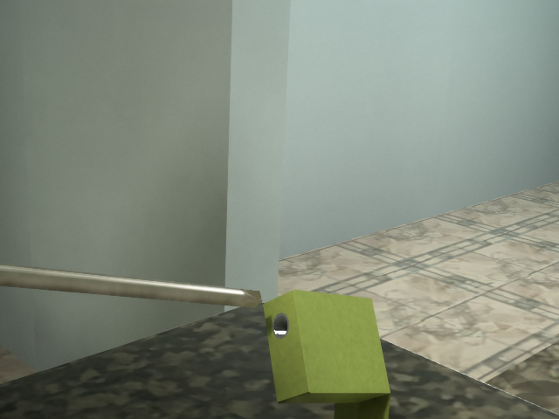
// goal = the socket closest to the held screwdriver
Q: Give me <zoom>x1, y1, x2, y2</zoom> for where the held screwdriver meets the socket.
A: <zoom>180, 230, 310, 360</zoom>
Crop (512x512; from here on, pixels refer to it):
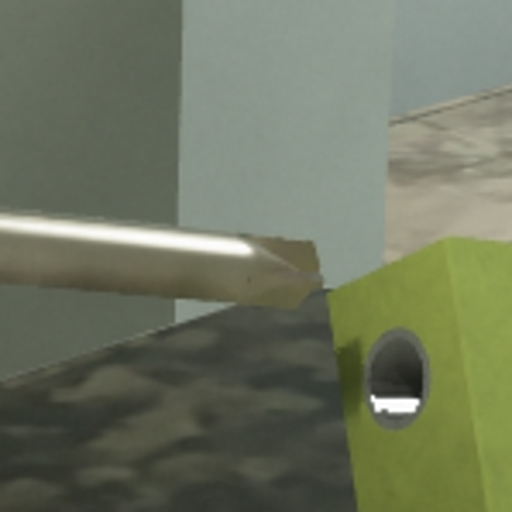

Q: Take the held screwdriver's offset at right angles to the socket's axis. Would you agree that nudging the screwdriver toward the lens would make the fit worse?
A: No

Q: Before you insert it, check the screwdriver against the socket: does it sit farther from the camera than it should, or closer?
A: Farther

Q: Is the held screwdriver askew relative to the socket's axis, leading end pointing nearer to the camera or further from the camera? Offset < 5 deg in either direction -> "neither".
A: neither
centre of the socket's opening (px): (396, 379)
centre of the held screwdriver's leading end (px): (315, 275)
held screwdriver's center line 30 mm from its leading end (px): (13, 246)
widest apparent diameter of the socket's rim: 83 px
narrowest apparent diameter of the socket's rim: 54 px
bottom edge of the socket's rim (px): (392, 420)
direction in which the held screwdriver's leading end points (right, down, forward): [0.74, 0.15, 0.66]
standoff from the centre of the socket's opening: 8 mm
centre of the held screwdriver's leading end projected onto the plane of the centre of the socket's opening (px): (384, 282)
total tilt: 1 deg
